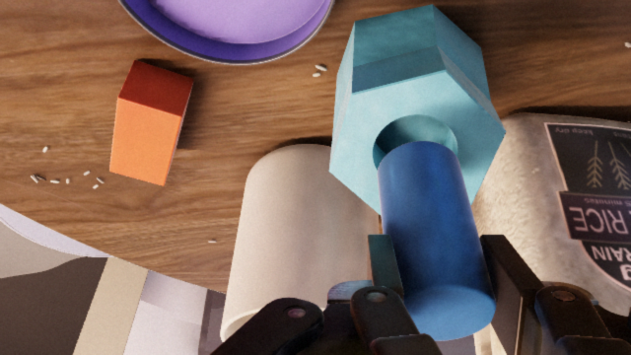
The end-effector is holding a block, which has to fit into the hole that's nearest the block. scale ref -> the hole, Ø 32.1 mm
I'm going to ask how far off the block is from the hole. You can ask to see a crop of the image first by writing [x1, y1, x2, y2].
[220, 25, 550, 355]
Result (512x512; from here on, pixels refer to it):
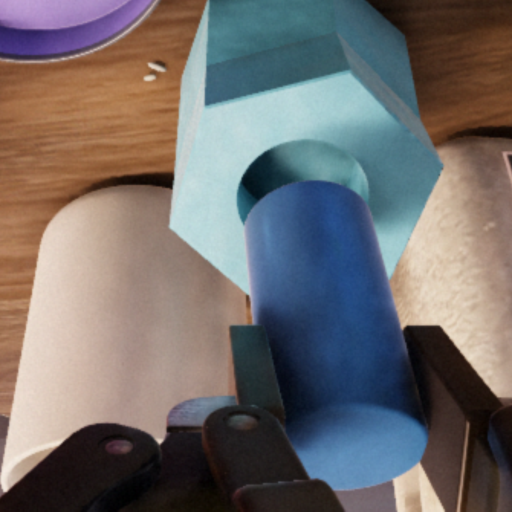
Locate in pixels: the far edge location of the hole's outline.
(311, 252)
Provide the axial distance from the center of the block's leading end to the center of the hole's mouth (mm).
13 mm
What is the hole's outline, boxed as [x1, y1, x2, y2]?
[236, 139, 368, 253]
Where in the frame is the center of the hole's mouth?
(302, 198)
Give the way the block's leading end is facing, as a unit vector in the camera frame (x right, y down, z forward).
[0.01, -0.70, 0.71]
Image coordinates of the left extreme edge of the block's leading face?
(244, 237)
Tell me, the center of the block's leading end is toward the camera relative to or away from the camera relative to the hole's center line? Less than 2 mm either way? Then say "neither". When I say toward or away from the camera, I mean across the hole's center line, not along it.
neither
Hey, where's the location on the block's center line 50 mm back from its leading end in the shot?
(339, 408)
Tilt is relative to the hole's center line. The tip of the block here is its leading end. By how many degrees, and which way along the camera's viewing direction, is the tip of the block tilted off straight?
14° toward the camera
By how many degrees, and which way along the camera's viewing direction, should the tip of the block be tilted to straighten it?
14° away from the camera
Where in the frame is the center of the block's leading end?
(306, 226)
